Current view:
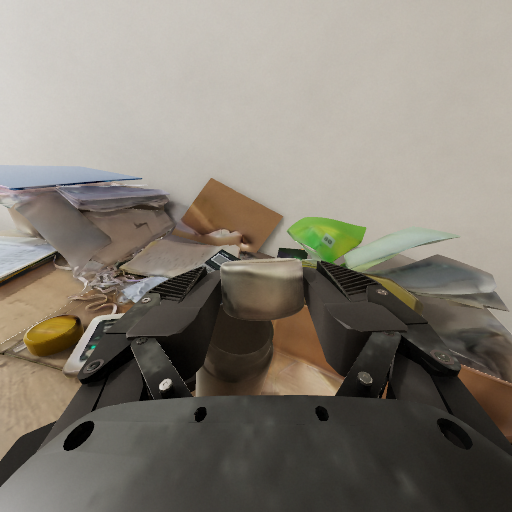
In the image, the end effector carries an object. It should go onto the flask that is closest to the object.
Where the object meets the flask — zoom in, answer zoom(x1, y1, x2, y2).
zoom(150, 200, 360, 410)
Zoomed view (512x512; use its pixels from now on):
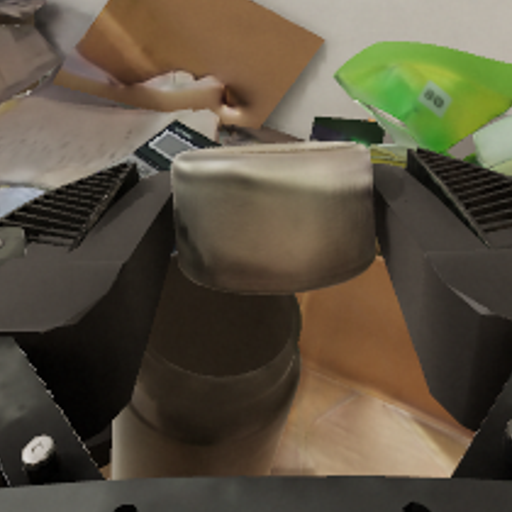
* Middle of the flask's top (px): [217, 306]
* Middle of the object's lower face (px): [276, 258]
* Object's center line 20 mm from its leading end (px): [273, 196]
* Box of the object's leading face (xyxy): [180, 234, 375, 296]
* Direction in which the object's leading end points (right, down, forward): [0.05, 1.00, 0.02]
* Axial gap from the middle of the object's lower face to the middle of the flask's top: 14.7 mm
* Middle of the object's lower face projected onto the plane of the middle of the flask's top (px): [269, 291]
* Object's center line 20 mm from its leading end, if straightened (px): [288, 207]
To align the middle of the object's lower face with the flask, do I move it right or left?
Left
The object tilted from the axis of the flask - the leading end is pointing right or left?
Right
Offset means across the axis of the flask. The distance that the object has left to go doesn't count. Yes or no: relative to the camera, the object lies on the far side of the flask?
Yes
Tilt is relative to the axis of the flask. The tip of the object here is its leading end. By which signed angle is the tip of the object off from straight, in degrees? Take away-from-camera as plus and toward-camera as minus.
-24°
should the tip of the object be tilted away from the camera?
yes
